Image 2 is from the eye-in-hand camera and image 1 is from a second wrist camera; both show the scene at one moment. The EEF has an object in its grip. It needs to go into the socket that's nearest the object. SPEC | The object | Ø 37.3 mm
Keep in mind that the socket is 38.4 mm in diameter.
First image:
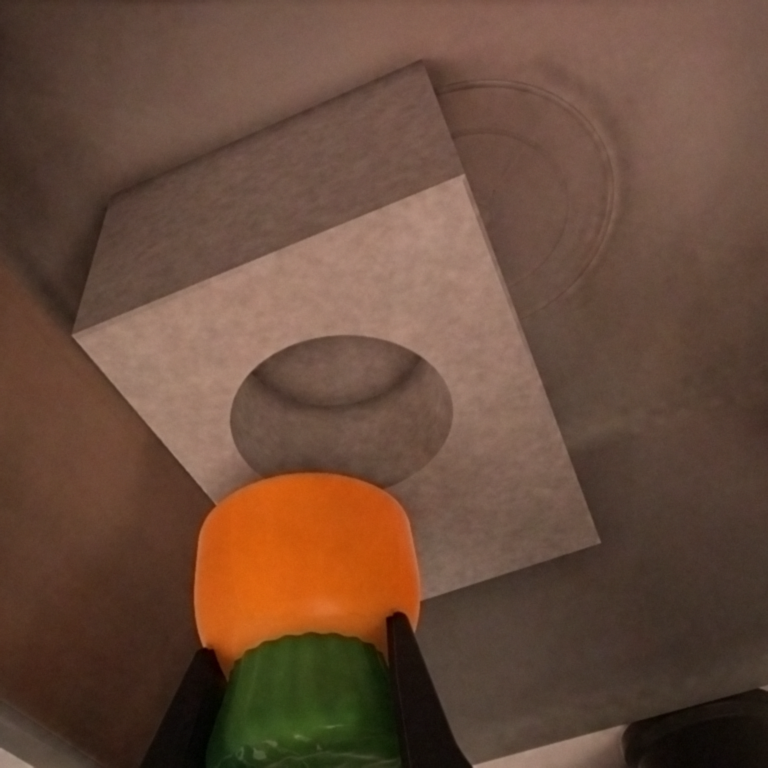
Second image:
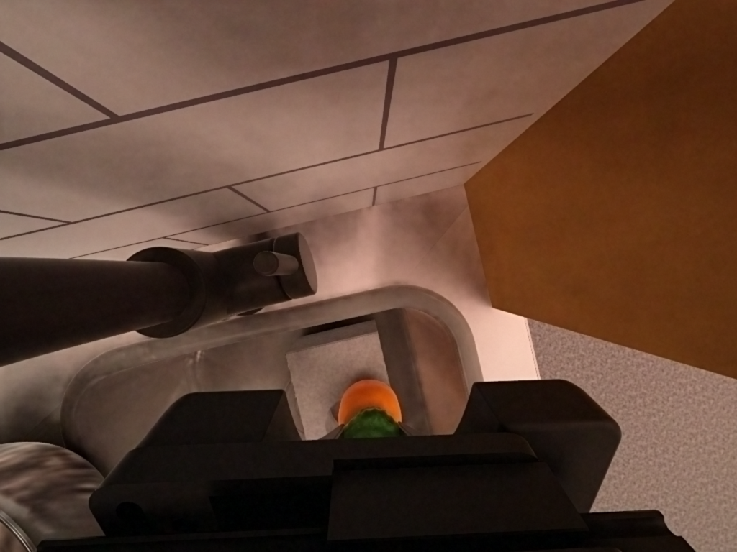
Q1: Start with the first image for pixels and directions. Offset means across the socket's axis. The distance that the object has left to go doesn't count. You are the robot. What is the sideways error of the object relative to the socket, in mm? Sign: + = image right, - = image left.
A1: -7.8 mm

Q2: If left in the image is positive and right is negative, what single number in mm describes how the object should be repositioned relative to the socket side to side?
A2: -7.8 mm

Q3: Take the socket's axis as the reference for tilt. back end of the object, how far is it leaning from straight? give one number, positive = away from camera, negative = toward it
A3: +4°

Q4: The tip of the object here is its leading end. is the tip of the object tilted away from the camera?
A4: no

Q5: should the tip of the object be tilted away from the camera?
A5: yes

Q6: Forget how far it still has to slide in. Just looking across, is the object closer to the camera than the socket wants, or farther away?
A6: farther away

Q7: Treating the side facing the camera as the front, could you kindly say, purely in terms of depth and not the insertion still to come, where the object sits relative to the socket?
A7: Behind it
